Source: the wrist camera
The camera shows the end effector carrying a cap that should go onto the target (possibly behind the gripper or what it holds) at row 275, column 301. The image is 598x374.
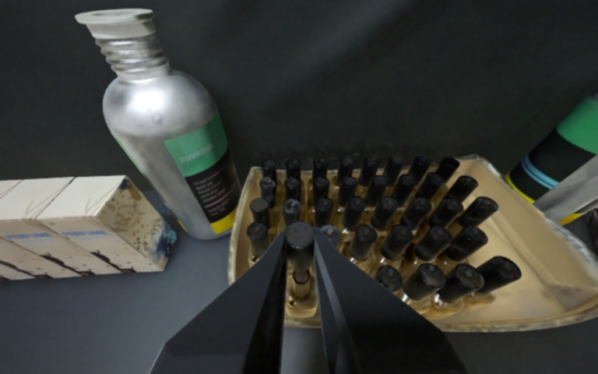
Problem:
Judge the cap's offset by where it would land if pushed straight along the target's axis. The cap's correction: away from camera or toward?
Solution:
Toward the camera.
